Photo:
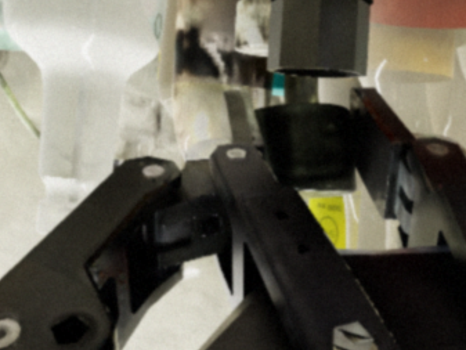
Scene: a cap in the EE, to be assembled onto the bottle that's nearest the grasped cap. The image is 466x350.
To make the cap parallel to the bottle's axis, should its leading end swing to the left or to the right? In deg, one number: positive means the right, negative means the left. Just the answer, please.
+8
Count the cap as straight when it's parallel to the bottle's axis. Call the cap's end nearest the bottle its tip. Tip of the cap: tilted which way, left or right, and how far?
8° to the left
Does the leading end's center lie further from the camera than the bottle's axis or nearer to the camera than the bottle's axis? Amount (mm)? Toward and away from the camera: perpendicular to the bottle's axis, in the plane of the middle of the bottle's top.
Can't tell exactly from this view: somewhere between 0 mm and 17 mm further. I'd look again from closer, or from another side.
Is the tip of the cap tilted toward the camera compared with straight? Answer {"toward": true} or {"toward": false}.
{"toward": false}
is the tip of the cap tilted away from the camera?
yes
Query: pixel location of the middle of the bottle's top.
(315, 73)
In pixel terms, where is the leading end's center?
(294, 114)
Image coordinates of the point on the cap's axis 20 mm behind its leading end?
(299, 180)
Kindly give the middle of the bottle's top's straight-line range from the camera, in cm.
17.0 cm
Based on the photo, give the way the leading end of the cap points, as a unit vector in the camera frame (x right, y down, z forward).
[-0.03, -0.96, 0.27]
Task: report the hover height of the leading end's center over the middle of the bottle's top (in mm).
12 mm
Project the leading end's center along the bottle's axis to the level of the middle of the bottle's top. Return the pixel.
(296, 74)
